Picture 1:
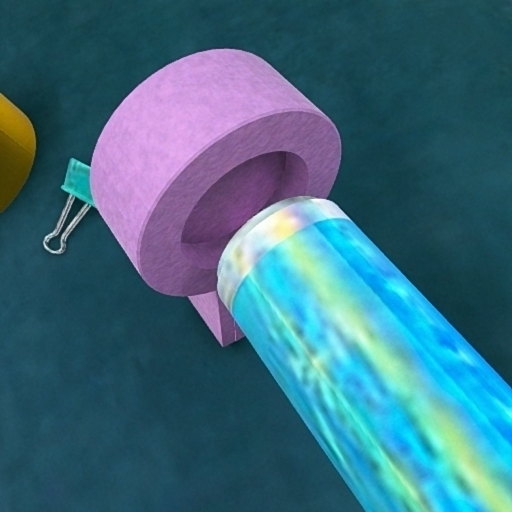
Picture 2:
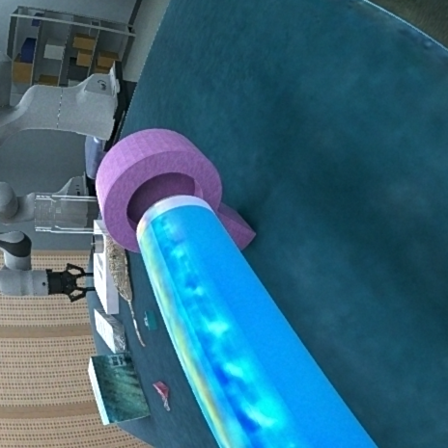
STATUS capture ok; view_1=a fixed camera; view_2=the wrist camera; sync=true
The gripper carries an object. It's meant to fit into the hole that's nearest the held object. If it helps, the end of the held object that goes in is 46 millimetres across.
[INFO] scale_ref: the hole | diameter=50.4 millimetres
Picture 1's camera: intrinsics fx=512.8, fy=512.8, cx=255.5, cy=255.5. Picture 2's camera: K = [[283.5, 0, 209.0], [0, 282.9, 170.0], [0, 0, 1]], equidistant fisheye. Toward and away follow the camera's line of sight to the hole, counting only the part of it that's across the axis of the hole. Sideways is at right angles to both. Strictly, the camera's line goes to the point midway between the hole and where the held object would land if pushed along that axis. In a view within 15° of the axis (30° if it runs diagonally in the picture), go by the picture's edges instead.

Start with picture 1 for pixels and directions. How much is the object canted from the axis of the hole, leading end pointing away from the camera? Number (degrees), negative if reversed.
+3

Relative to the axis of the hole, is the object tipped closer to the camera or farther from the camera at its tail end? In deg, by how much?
3 degrees closer

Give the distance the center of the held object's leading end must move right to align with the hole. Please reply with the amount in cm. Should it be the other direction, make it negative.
+0.04

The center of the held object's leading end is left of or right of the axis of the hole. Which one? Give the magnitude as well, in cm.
0.04 cm left

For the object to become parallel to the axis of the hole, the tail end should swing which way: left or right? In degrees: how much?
1 degree right
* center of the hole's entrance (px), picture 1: [247, 214]
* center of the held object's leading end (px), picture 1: [272, 245]
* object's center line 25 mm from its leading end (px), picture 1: [319, 303]
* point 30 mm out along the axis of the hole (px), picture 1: [303, 278]
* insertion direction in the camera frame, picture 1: [-0.57, -0.69, 0.45]
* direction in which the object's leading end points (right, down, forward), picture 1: [-0.53, -0.68, 0.50]
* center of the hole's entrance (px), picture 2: [166, 207]
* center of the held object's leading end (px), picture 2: [173, 223]
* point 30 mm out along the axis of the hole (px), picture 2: [184, 239]
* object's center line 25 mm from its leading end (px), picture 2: [188, 253]
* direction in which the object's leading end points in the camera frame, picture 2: [-0.38, -0.49, 0.78]
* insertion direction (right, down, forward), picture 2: [-0.44, -0.47, 0.76]
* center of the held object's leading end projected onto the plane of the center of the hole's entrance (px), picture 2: [165, 208]
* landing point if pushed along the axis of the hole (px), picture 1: [246, 214]
